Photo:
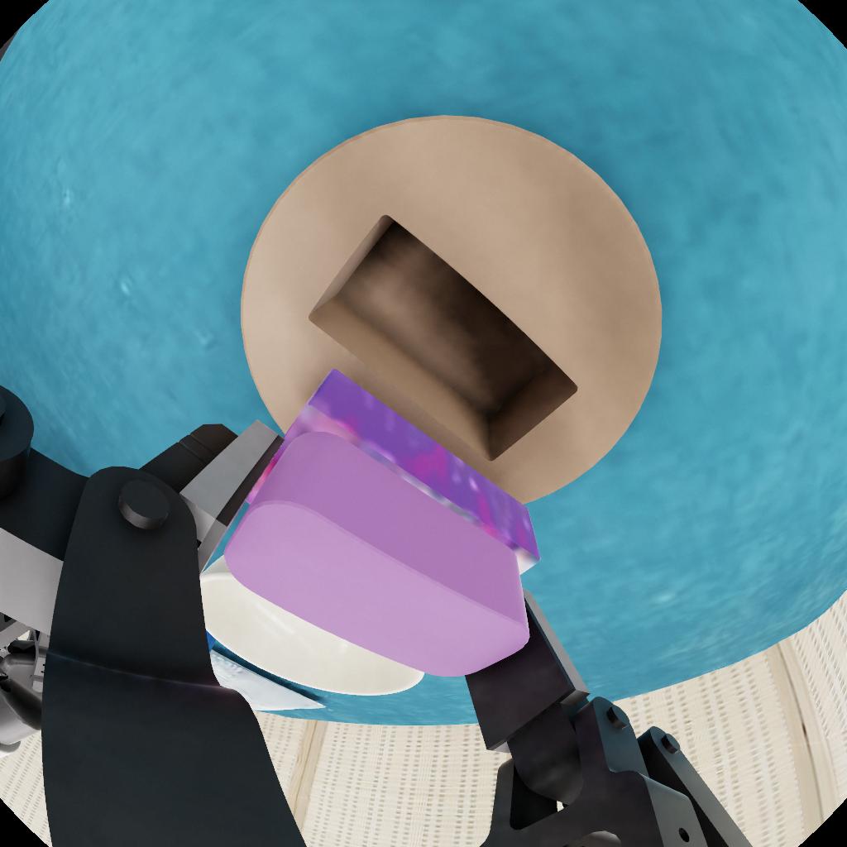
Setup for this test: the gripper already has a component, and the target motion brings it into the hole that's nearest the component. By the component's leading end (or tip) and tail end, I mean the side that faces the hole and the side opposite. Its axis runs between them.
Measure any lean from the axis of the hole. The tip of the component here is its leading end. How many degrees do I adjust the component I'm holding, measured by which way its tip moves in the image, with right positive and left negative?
3°
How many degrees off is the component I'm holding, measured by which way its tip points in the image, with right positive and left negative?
-3°
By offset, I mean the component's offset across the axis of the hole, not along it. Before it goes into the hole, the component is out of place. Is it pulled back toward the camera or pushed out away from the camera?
Pushed out
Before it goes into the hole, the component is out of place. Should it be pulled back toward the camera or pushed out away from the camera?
Pulled back
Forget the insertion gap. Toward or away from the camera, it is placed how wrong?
Too far away from the camera
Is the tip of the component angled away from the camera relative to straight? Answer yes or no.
yes
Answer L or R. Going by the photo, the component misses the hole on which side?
L
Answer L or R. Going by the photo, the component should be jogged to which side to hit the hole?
R
